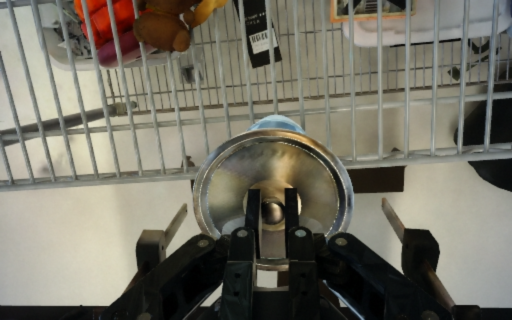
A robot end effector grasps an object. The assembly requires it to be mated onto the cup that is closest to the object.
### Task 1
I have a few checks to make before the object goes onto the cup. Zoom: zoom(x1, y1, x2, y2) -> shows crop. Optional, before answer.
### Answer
zoom(160, 50, 430, 320)
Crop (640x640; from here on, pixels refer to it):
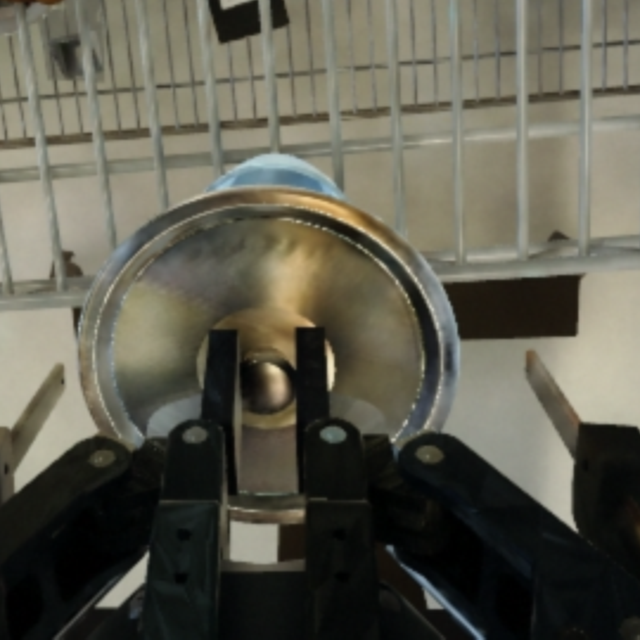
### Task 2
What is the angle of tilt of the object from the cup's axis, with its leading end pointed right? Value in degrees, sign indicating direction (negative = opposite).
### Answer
-1
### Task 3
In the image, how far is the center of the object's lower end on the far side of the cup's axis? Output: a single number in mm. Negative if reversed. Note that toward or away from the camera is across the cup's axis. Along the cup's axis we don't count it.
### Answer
27
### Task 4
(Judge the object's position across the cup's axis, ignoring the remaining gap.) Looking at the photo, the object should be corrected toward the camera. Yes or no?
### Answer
Yes
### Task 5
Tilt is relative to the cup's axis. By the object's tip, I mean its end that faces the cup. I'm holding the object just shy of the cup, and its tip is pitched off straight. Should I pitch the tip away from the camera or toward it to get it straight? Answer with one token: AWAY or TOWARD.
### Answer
AWAY
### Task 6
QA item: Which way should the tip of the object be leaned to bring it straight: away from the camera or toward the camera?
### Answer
The tip should be leaned 5° away from the camera.
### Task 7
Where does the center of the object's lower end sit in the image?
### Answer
[265, 362]
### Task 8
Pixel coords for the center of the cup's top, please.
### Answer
[272, 256]
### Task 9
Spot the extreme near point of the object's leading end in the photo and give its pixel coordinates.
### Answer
[281, 207]
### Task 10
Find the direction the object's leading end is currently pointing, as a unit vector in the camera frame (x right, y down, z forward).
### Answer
[0.06, -0.35, 0.93]
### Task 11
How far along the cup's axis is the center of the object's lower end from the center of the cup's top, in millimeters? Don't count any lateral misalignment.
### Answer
Hard to tell from nearly end-on: probably 0 to 24 mm. A side view would settle it.
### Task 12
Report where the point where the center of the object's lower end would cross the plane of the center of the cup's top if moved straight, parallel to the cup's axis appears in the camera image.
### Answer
[266, 352]
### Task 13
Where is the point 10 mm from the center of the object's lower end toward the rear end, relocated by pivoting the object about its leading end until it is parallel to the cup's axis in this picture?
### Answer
[264, 376]
